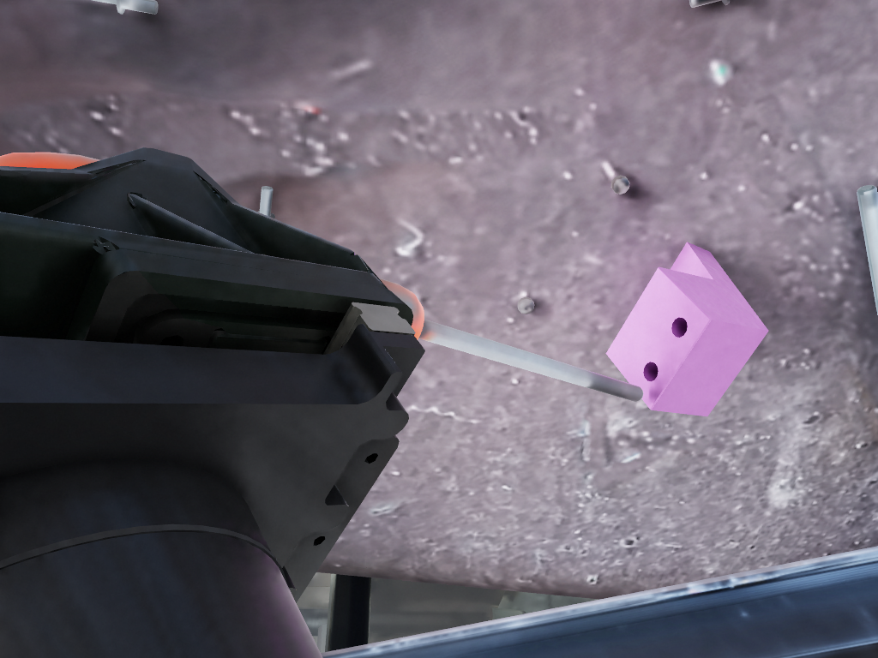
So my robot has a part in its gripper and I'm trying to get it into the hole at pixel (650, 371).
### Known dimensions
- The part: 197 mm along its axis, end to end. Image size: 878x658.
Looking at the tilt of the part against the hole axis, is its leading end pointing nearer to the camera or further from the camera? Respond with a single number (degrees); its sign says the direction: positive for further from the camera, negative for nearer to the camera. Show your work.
If it were straight, the part would be seen about 47° from end-on
It's seen about 46° from end-on
Its tail end leans 47 - 46 = 1° nearer to the camera, so its leading end points further from the camera
So: 1

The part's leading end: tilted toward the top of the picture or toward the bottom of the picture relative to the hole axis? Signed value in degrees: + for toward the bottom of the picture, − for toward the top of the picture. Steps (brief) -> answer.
Leading end at (639, 394)
50 mm back along its center line: (520, 357)
If it were straight, that would be at (515, 379)
The difference has a component of 22.1 px toward the top of the picture
At about 3.34 px/mm, that's 22.1 / 3.34 = 6.6 mm
Its tail end leans asin(6.6 / 50) = 8° that way, so its leading end points toward the bottom of the picture
So: 8

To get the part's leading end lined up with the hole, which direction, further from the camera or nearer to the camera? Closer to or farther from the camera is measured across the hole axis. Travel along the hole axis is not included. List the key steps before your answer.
Leading end at (639, 394), hole at (650, 371)
Gap along the axis ≈ 5.3 mm
Pushed straight in, it lands at (651, 396)
Its miss has a component of 3.9 px nearer to the camera
Scale that way ≈ 2.16 px/mm
Offset = 3.9 / 2.16 = 1.8 mm
So: Further
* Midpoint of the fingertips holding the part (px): (105, 220)
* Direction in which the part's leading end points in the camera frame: [0.83, 0.26, 0.48]
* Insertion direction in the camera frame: [0.87, 0.13, 0.48]
